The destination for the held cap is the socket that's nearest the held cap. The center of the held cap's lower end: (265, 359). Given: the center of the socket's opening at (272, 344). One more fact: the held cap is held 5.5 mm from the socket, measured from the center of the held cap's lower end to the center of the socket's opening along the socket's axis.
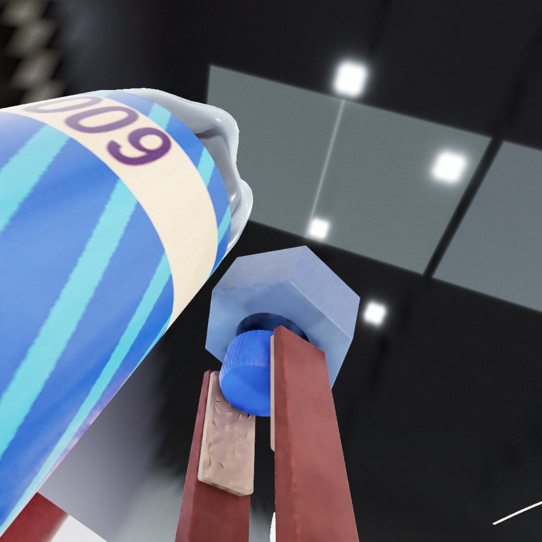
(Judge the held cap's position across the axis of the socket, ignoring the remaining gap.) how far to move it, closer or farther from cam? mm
closer, 3 mm

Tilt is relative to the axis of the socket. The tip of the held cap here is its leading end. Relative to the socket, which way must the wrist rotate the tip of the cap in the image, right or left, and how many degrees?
Right, 8 degrees

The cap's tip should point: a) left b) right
b
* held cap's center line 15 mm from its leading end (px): (258, 389)
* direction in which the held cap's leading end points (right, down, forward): [0.16, -0.55, 0.82]
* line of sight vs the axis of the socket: 45°
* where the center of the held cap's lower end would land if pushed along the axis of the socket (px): (269, 349)
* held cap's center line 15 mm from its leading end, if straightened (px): (253, 388)
